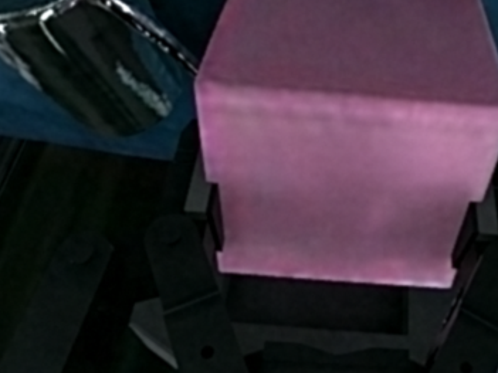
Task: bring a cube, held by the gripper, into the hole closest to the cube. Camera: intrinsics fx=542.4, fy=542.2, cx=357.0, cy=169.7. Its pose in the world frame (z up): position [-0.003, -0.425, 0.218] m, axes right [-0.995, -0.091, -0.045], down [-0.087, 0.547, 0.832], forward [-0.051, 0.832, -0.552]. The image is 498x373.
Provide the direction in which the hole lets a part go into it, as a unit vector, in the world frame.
[0.00, 1.00, 0.00]

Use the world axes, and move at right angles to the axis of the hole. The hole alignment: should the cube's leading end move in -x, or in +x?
+x

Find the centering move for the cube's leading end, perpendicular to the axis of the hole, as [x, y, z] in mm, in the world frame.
[5.5, 0.0, 0.4]

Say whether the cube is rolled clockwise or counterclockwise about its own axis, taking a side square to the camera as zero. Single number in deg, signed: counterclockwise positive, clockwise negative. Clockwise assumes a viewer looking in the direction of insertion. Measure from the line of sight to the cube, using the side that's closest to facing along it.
3

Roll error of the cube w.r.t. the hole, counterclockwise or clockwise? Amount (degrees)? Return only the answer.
counterclockwise, 1°

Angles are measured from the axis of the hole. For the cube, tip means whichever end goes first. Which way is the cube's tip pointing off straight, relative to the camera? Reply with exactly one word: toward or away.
toward

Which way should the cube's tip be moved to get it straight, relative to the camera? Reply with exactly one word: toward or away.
away

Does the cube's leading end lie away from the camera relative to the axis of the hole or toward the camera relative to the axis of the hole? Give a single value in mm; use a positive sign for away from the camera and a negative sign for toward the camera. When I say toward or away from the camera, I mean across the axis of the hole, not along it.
1

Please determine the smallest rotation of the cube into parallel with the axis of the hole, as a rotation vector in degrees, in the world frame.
[-13, 0, 0]

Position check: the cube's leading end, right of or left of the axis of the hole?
right

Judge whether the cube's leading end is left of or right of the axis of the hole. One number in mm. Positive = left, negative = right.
-5

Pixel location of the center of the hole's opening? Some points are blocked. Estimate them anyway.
(320,242)

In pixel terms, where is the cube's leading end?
(340,198)

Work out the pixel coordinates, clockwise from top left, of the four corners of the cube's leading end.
(253,126), (431,141), (450,289), (218,273)

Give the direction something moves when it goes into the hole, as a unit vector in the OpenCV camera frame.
[-0.09, 0.55, 0.83]

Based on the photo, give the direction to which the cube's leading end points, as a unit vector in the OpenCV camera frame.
[-0.10, 0.72, 0.69]

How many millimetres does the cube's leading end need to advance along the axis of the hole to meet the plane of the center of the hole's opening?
36 mm

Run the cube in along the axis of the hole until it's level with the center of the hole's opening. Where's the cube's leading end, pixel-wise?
(334,242)

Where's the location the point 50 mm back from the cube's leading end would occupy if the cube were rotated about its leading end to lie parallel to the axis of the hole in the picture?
(352,104)

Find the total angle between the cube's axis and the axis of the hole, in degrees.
13°
